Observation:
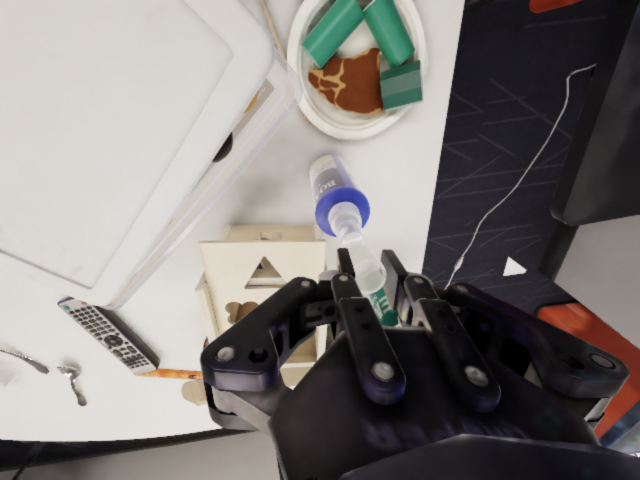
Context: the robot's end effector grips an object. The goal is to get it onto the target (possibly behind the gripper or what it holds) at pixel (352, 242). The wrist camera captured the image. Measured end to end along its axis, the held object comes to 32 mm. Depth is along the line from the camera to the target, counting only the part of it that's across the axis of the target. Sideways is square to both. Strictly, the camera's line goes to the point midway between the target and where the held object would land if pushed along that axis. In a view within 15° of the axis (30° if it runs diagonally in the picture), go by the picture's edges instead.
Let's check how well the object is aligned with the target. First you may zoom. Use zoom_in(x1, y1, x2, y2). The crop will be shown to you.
zoom_in(300, 220, 400, 320)
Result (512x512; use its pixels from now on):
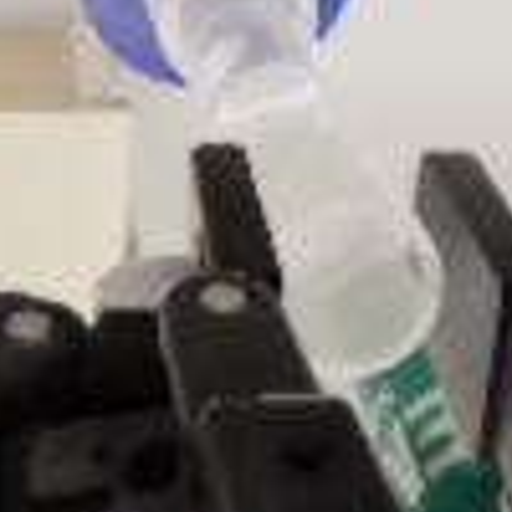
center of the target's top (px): (270, 115)
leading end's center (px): (303, 209)
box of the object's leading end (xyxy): [218, 126, 387, 289]
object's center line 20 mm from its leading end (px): (329, 256)
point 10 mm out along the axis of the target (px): (284, 153)
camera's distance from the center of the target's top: 19.5 cm
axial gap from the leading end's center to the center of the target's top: 12.5 mm
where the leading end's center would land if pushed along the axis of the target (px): (285, 159)
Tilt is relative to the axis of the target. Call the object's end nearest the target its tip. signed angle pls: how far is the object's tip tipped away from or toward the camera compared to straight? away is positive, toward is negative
+18°
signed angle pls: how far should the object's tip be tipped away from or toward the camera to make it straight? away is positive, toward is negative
-18°
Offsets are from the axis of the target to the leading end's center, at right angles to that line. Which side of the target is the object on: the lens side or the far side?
the far side
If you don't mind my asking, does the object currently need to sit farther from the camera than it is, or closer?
closer
